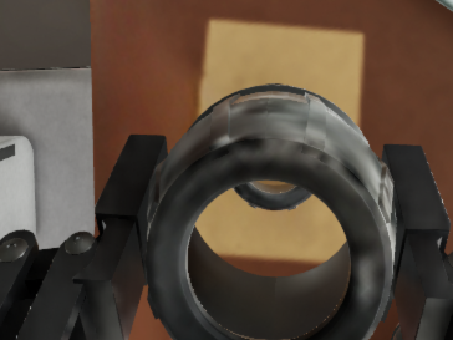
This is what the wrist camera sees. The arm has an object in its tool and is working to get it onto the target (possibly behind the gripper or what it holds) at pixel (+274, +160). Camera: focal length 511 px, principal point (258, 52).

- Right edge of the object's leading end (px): (378, 188)
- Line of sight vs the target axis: 12 degrees
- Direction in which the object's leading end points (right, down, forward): [0.05, 0.03, 1.00]
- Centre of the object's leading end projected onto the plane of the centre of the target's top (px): (274, 143)
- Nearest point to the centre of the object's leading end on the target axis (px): (274, 213)
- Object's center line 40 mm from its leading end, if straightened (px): (273, 258)
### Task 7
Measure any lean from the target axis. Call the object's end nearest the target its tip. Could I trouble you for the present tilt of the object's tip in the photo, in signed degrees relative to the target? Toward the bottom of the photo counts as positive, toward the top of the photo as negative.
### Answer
+2°
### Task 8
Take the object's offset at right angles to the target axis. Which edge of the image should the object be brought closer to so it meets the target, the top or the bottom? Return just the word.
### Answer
bottom
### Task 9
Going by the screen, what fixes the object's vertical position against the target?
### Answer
Bring it lower
